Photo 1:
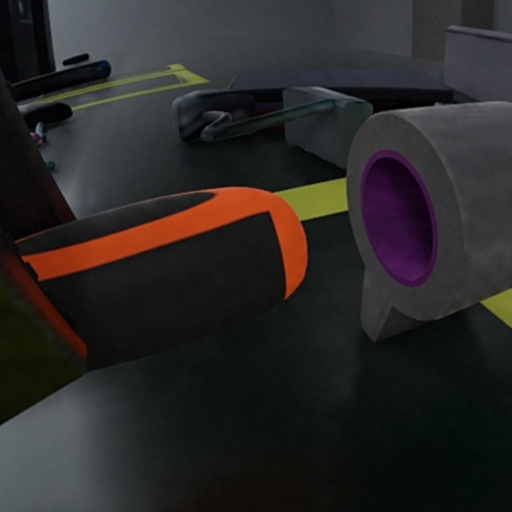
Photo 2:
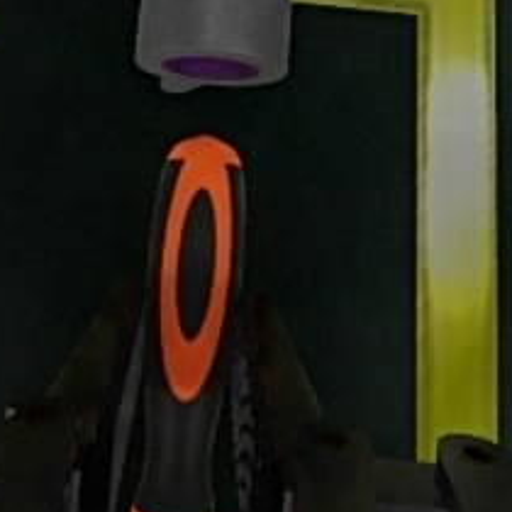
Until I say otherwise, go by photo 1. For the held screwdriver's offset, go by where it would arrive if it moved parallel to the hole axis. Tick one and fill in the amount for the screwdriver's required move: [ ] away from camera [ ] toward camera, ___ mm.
Away from camera, 1.1 mm

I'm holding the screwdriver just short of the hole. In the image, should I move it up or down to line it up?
down
